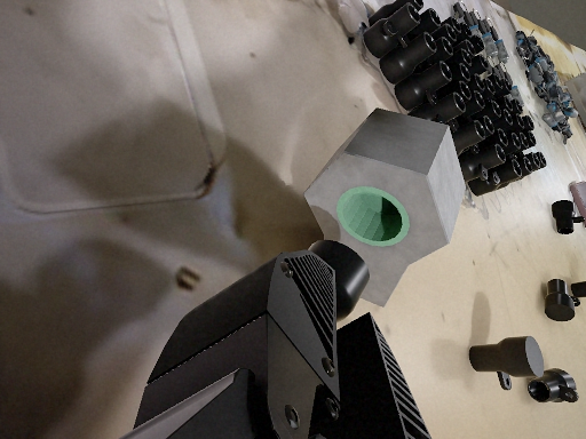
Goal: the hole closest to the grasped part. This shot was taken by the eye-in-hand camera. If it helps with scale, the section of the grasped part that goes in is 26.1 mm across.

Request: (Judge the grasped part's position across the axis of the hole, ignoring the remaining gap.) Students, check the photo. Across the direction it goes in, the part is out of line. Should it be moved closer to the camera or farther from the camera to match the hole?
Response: Closer

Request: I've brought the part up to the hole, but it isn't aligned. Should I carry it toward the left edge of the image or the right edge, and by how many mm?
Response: The right edge, 2.7 mm

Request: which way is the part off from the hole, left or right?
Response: left

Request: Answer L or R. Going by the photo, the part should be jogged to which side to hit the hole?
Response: R

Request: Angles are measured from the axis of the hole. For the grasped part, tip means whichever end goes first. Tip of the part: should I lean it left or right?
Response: Left.

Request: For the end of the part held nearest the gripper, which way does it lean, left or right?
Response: left

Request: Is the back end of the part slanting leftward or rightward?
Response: It slants leftward.
